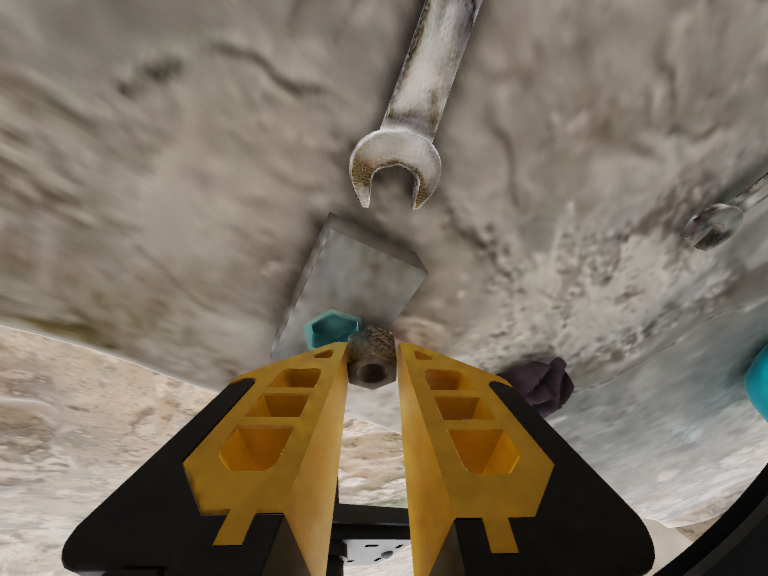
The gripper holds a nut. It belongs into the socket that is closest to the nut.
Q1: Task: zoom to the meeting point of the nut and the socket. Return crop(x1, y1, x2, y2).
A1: crop(250, 260, 450, 460)
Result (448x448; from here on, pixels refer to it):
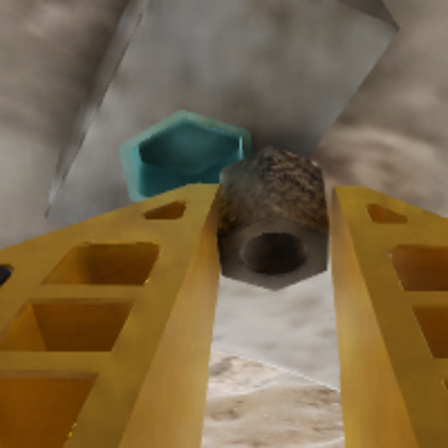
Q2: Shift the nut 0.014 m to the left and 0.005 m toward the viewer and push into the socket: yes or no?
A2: No. Swing the nut's rear end 6.5° to the right, pivoting on its leading end. Then make that move, and slide it straight in.
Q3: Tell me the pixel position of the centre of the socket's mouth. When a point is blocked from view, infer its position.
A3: (189, 166)
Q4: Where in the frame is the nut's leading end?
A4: (272, 188)
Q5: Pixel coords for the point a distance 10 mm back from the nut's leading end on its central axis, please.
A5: (273, 234)
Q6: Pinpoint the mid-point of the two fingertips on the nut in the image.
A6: (274, 207)
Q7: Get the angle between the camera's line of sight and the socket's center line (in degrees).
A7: 43.2
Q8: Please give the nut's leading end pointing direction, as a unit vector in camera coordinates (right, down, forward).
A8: [-0.06, -0.57, 0.82]
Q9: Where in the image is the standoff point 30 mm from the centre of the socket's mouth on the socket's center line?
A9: (194, 327)
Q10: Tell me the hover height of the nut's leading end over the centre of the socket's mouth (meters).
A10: 0.003
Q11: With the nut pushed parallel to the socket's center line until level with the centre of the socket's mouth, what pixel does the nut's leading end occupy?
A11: (270, 176)
